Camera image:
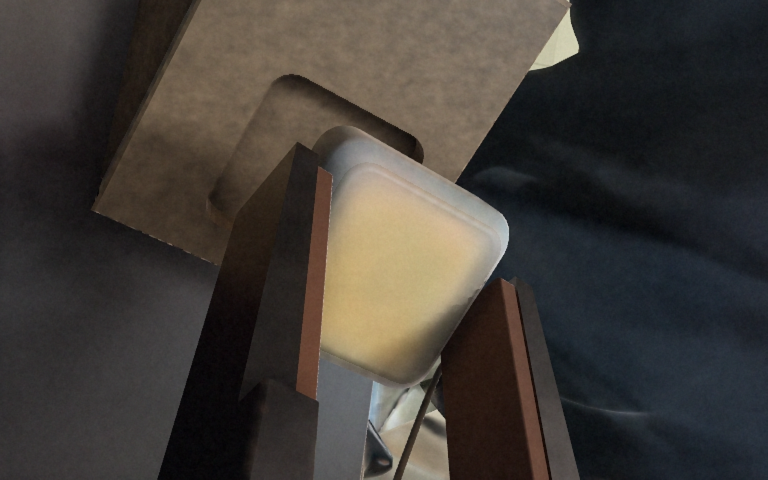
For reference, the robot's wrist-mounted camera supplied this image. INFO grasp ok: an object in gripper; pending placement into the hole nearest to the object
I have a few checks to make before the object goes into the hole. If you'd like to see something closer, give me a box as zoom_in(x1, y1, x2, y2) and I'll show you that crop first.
zoom_in(200, 0, 670, 470)
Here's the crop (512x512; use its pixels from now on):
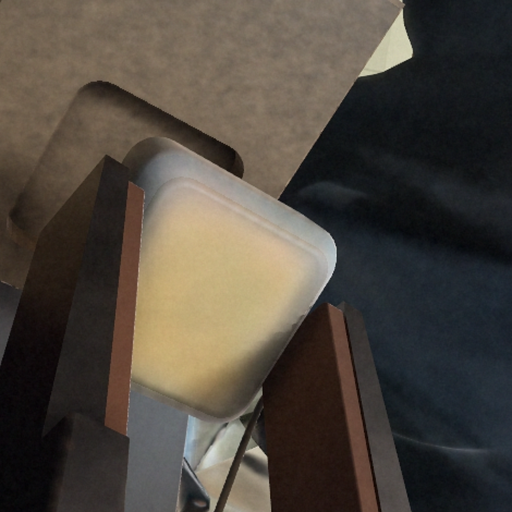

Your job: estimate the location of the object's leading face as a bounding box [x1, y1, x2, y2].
[26, 121, 324, 406]

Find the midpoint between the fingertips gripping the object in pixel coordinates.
x=207, y=278

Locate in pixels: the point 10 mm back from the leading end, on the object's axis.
x=198, y=296

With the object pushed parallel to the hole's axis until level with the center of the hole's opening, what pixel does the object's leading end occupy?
x=153, y=188

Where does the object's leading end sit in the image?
x=180, y=273

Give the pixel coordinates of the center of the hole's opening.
x=126, y=197

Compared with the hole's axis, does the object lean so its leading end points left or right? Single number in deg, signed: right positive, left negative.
-8

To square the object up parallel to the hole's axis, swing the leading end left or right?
Right

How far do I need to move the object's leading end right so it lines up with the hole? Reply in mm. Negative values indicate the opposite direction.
-5.3

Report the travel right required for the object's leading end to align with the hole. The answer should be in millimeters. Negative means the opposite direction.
-5.3

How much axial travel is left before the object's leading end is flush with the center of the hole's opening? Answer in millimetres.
35.9 mm

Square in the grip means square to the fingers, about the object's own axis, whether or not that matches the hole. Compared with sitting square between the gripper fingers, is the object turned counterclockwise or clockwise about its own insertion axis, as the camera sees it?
Counterclockwise

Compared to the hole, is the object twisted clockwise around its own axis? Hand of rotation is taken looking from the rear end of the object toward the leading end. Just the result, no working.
Yes

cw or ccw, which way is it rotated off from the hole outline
cw

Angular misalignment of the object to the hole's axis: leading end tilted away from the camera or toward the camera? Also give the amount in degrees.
Away, 5 degrees

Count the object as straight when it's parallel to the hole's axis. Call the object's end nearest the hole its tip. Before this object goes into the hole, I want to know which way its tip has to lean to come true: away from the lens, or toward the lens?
Toward the lens
